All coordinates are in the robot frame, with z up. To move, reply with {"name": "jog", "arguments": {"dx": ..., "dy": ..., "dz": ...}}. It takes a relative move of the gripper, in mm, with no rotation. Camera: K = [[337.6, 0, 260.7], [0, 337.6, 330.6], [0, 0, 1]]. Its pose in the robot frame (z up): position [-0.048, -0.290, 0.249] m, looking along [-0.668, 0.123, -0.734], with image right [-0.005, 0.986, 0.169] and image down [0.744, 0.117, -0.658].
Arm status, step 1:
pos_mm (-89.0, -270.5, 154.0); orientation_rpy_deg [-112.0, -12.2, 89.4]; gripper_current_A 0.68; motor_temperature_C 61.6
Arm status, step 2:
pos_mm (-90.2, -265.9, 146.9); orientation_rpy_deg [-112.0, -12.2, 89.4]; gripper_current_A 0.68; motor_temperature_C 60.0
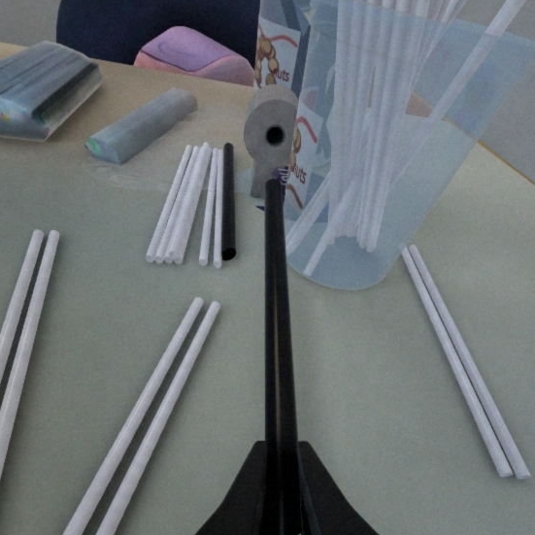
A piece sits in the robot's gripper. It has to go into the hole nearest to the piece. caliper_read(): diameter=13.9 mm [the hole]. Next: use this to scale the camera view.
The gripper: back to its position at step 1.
{"name": "jog", "arguments": {"dx": 1.2, "dy": -4.6, "dz": 7.1}}
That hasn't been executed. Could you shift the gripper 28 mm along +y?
{"name": "jog", "arguments": {"dx": 0.0, "dy": 28.0, "dz": 0.0}}
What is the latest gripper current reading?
0.68 A
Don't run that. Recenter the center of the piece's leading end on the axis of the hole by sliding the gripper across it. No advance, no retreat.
{"name": "jog", "arguments": {"dx": 0.0, "dy": 3.3, "dz": 0.6}}
